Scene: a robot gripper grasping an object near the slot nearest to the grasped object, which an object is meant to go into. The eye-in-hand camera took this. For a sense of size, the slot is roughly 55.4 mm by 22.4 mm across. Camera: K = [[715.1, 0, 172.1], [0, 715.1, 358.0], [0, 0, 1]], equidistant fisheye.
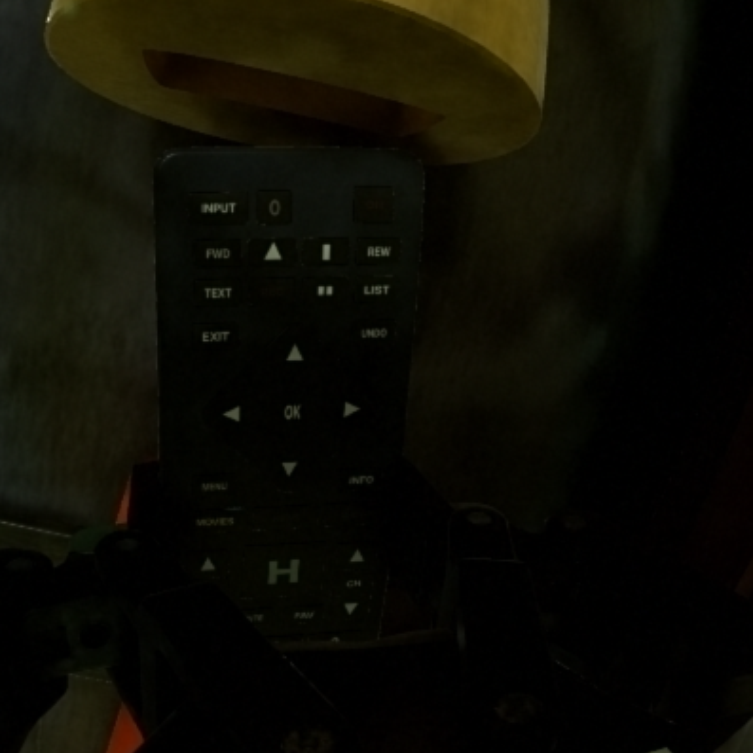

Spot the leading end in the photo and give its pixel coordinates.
(286, 145)
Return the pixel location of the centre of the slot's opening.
(289, 95)
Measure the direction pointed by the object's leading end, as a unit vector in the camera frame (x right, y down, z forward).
[-0.02, -0.96, -0.28]
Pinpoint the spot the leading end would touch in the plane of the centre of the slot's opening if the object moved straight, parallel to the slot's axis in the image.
(292, 109)
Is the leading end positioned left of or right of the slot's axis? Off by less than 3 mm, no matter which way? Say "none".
none
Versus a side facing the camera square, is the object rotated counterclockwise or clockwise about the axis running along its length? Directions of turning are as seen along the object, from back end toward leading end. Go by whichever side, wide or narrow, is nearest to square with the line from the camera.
Clockwise
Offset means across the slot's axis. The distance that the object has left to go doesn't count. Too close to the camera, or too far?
Too far.
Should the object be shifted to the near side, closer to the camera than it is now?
Yes
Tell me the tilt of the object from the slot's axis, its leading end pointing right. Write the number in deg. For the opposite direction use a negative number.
-10
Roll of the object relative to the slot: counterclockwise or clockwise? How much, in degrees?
Clockwise, 2°
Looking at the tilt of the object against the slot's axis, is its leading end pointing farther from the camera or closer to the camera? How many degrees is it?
Closer, 13°
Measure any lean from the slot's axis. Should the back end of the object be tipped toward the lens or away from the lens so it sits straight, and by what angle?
Toward the lens, 13°
